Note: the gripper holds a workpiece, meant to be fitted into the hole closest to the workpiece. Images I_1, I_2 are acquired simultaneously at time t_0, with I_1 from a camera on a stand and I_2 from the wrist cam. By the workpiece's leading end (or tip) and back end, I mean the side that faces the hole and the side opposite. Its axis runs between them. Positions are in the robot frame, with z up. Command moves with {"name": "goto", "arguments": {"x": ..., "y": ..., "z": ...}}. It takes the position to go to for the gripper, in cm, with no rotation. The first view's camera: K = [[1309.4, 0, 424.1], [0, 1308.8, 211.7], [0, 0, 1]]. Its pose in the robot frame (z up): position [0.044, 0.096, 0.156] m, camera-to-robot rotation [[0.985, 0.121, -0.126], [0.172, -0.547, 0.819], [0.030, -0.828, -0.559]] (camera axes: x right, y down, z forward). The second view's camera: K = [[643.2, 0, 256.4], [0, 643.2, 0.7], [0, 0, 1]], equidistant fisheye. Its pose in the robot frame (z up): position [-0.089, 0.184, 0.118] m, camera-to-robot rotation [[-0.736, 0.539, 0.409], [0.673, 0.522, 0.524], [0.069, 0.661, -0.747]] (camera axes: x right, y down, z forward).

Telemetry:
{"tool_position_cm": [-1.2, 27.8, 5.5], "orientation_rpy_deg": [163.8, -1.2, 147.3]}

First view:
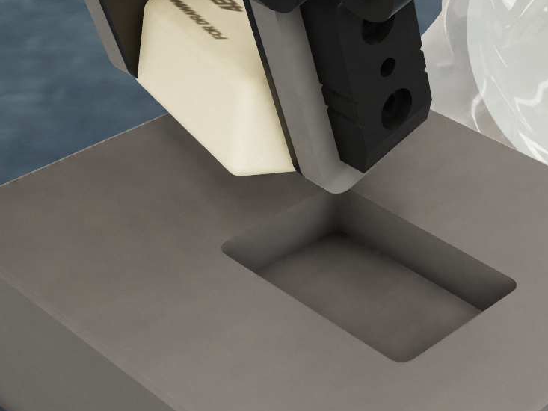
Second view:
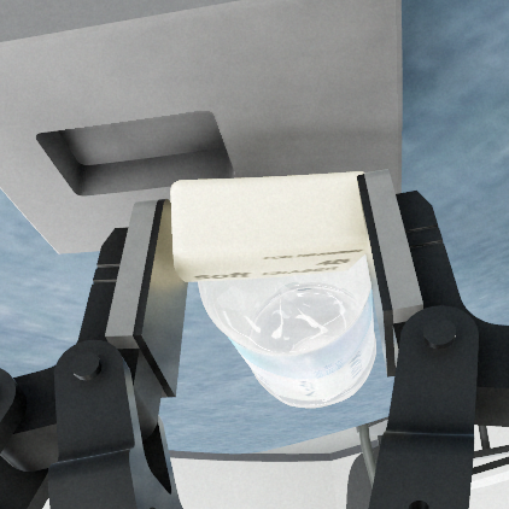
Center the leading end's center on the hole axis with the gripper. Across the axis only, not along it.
{"name": "goto", "arguments": {"x": 1.1, "y": 26.1, "z": 5.5}}
